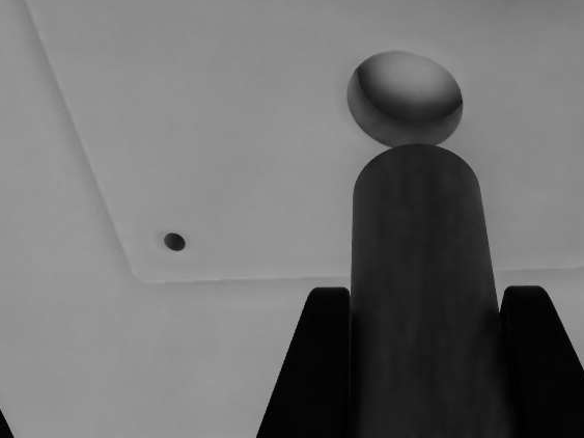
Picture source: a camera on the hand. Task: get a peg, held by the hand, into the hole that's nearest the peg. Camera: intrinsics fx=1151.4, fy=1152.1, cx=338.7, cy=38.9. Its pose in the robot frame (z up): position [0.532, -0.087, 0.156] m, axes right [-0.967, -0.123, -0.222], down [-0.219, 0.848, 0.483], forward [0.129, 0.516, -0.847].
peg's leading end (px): [416, 196]
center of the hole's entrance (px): [404, 101]
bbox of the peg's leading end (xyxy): [352, 141, 480, 248]
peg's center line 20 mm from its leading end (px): [423, 298]
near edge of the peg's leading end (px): [432, 142]
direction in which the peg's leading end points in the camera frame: [0.02, -0.44, 0.90]
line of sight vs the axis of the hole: 33.8°
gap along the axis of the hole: 26 mm
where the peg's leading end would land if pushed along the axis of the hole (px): [445, 89]
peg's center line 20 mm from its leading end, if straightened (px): [386, 303]
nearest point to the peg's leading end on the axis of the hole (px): [369, 208]
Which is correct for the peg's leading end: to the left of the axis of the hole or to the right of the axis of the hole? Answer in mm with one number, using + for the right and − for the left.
5
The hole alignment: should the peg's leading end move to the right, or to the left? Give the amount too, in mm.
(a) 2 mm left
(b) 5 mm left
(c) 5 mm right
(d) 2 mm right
b
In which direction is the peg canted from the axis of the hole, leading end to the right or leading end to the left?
left
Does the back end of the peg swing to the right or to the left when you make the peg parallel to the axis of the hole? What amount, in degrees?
10.5° left
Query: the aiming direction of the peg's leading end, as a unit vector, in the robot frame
[0.19, 0.08, -0.98]
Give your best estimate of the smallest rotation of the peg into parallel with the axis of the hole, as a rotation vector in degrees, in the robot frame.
[-5, 11, 0]
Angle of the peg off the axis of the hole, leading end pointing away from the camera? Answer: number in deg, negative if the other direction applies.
5.7
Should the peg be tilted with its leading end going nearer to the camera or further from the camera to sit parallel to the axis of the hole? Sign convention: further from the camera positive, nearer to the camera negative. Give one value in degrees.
-5.7
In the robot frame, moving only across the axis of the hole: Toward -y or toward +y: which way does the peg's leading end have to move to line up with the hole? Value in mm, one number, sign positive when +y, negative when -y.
4
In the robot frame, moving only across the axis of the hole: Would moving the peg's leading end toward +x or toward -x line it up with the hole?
+x
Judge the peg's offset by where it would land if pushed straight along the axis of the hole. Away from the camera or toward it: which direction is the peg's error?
Toward the camera.
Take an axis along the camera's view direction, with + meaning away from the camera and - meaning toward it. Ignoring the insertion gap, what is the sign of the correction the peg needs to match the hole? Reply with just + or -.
+
